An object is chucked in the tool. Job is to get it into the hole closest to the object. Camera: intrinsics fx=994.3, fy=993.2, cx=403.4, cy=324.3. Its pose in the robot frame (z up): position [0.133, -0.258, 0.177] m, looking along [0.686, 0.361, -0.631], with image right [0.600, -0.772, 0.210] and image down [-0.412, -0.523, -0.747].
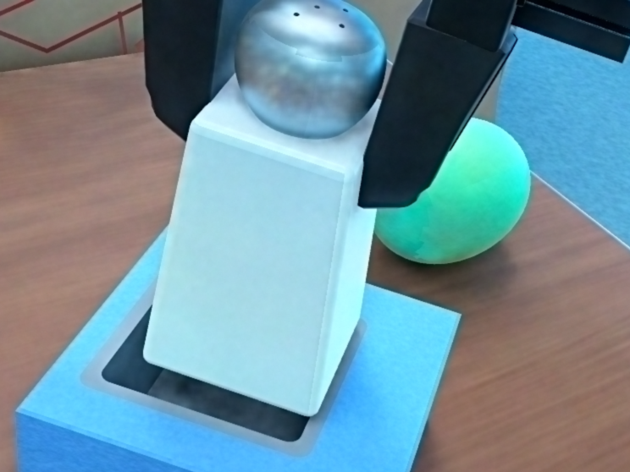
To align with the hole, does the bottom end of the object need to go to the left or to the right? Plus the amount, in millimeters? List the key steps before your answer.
Lower end at (256, 338), hole at (233, 349)
Gap along the axis ≈ 1.3 mm
Pushed straight in, it lands at (255, 342)
Its miss has a component of 20.8 px to the right
Scale that way ≈ 4.83 px/mm
Offset = 20.8 / 4.83 = 4.3 mm
Answer: Left, 4.3 mm

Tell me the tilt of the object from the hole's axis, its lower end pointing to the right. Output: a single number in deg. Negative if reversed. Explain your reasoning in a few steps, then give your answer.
Lower end at (256, 338)
50 mm back along its center line: (292, 134)
If it were straight, that would be at (289, 131)
The difference has a component of 4.1 px to the right
At about 5.68 px/mm, that's 4.1 / 5.68 = 0.7 mm
Its rear end leans asin(0.7 / 50) = 1° that way, so its lower end points to the left
Answer: -1

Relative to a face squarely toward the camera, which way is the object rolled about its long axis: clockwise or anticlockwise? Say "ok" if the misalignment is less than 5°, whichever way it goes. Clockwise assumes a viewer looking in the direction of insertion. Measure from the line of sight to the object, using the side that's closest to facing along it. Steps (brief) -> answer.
Across its lower end, its midline runs from (174, 310) to (338, 366)
Square to the camera, that would run from (168, 323) to (342, 353)
So it's rolled about 13° clockwise
Answer: Clockwise

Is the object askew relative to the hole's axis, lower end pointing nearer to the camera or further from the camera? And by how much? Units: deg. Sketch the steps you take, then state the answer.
If it were straight, the object would be seen about 48° from end-on
It's seen about 47° from end-on
Its rear end leans 48 - 47 = 1° nearer to the camera, so its lower end points further from the camera
Answer: Further, 1°

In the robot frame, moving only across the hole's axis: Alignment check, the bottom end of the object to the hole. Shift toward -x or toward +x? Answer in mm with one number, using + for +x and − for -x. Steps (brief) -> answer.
Move to the right ≈ -4.3 mm, along [0.63, -0.78, 0.00]
Move further from the camera ≈ -2.9 mm, along [0.78, 0.63, 0.00]
x: -4.3 × 0.63 + -2.9 × 0.78 = -5.0 mm
Answer: -5.0

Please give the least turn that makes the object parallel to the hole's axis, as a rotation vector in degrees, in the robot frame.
[-1, 0, 0]

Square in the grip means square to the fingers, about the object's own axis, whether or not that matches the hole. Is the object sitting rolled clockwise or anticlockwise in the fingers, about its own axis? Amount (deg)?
Anticlockwise, 1°

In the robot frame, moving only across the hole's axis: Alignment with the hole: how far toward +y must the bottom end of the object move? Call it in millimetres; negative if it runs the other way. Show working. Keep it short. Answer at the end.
Move to the right ≈ -4.3 mm, along [0.63, -0.78, 0.00]
Move further from the camera ≈ -2.9 mm, along [0.78, 0.63, 0.00]
y: -4.3 × -0.78 + -2.9 × 0.63 = 1.5 mm
Answer: 1.5

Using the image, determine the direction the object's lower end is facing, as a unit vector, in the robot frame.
[0.00, 0.02, -1.00]

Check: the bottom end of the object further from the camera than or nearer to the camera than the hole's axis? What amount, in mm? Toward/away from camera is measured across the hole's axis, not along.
Further, 2.9 mm
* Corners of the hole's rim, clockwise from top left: (180, 267), (353, 324), (296, 445), (96, 377)
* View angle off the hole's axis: 47°
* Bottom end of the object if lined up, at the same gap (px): (234, 344)
